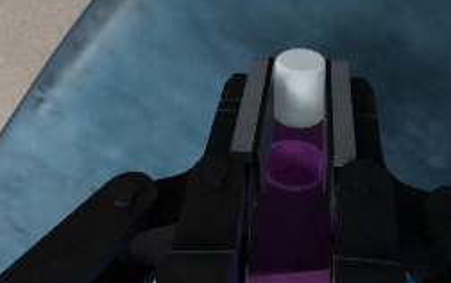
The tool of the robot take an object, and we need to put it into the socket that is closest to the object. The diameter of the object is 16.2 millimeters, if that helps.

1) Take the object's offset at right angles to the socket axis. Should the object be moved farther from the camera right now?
Yes
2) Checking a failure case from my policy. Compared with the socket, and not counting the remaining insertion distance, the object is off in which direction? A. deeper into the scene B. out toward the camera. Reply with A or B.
B
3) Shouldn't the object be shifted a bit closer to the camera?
No
